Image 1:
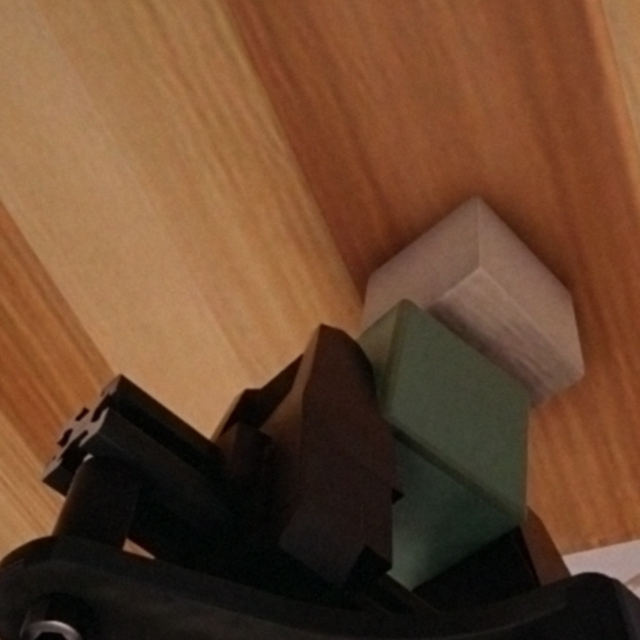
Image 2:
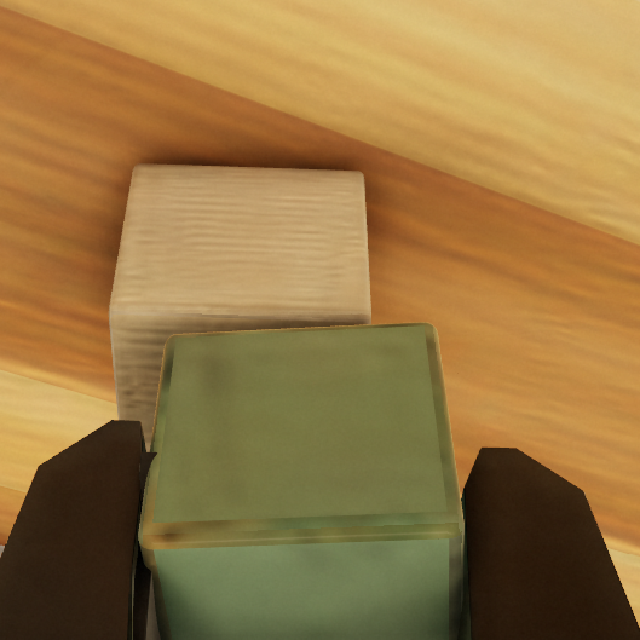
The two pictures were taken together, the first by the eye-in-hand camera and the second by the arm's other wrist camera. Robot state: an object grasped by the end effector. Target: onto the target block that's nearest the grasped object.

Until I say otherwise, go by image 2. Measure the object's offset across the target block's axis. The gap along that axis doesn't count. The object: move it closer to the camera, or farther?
Farther
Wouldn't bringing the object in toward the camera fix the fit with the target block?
No
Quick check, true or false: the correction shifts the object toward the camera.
False
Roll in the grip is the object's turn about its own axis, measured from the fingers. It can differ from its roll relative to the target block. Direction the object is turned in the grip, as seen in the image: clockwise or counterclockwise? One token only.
counterclockwise
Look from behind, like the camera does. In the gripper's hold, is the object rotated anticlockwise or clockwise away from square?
It's rotated anticlockwise by 6 degrees.
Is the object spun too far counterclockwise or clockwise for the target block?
Counterclockwise
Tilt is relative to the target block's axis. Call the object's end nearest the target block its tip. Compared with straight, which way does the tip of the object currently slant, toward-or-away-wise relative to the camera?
Away from the camera
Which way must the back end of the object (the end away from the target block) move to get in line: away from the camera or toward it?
Away from the camera
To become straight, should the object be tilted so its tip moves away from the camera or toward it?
It should be tilted so its tip moves toward the camera.
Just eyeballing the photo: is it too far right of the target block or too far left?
It's too far right.
